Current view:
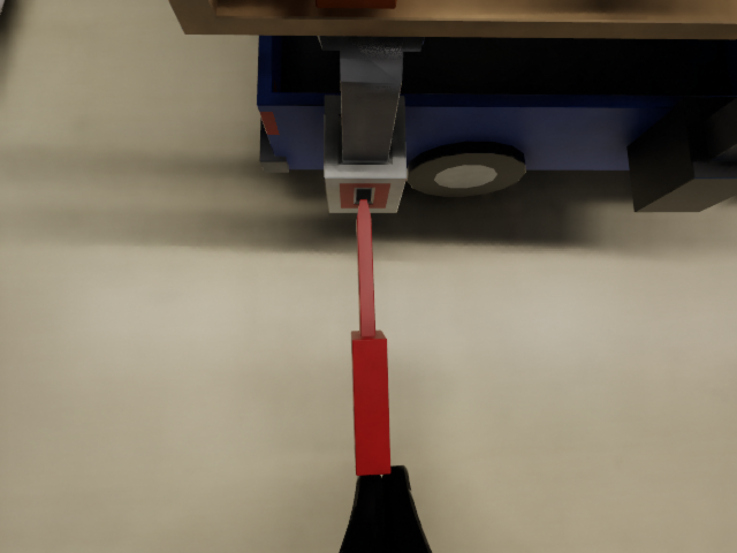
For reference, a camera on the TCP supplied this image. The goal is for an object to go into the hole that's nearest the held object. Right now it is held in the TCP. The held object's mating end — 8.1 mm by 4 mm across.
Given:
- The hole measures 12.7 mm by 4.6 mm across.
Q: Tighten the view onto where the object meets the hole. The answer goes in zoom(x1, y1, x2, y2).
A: zoom(270, 110, 470, 310)
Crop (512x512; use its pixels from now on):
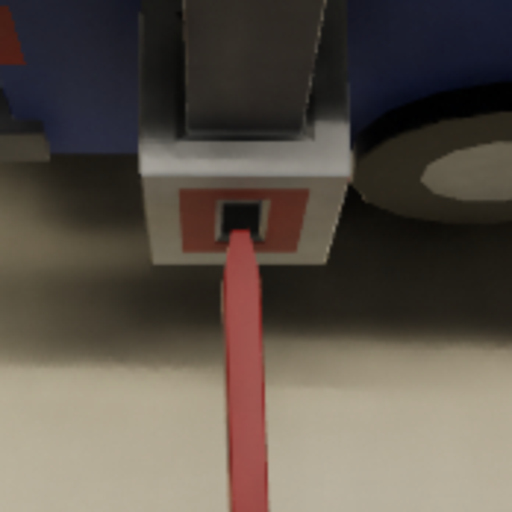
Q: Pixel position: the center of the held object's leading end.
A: (239, 232)
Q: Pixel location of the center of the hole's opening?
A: (241, 221)
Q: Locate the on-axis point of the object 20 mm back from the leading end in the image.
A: (244, 414)
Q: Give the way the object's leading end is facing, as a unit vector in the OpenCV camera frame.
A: [-0.03, -1.00, -0.02]
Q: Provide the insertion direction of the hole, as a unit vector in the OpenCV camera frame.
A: [-0.01, -0.98, 0.17]
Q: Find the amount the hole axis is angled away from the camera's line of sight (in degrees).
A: 71.0
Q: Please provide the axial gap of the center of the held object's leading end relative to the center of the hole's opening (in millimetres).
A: 3
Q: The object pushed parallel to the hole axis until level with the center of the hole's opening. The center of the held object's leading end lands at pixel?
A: (238, 205)
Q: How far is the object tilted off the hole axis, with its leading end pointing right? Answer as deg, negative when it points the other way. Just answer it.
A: -1.4
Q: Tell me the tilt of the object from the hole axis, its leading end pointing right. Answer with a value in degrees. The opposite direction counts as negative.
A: -1.4
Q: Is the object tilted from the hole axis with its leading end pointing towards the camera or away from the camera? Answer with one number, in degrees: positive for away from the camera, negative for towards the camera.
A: -11.1
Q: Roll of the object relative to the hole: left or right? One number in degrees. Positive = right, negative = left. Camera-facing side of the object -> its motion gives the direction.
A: 0.2
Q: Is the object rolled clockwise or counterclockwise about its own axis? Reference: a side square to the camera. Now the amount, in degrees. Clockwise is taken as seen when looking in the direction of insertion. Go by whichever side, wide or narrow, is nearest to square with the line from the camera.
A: 2.6° clockwise
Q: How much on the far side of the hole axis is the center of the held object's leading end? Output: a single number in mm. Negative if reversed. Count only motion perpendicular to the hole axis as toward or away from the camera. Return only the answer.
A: -5
